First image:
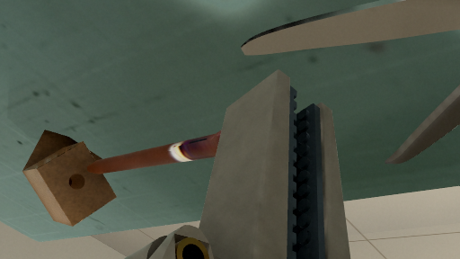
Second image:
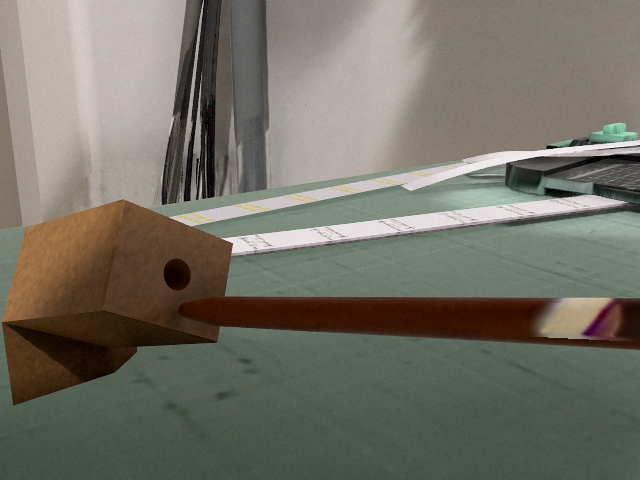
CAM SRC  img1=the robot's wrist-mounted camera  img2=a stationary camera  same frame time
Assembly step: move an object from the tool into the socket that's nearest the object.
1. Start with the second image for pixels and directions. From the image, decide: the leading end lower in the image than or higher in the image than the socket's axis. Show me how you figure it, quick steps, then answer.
Leading end at (184, 310), socket at (177, 274)
Gap along the axis ≈ 2.3 mm
Pushed straight in, it lands at (178, 310)
Its miss has a component of 36.2 px toward the bottom of the picture
Scale that way ≈ 4.27 px/mm
Offset = 36.2 / 4.27 = 8.5 mm
Answer: lower
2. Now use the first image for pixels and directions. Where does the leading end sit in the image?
(90, 168)
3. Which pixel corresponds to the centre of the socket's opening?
(77, 181)
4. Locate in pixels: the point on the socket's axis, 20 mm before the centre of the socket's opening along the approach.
(87, 181)
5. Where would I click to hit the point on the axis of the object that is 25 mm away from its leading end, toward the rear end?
(108, 165)
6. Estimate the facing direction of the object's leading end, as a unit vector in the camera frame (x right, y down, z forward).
[-0.56, 0.13, 0.82]
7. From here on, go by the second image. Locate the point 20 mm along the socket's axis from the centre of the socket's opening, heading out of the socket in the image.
(233, 265)
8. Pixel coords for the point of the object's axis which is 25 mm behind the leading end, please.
(255, 311)
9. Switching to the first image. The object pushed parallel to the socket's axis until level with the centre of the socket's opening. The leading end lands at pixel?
(89, 168)
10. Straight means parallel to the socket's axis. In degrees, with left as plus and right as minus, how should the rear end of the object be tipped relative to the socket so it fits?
+4°
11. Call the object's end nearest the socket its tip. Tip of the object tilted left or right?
Left
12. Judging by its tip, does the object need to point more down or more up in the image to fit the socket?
up
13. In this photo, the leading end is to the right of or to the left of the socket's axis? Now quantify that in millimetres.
5.7 mm right
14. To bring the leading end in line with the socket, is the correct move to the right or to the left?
left
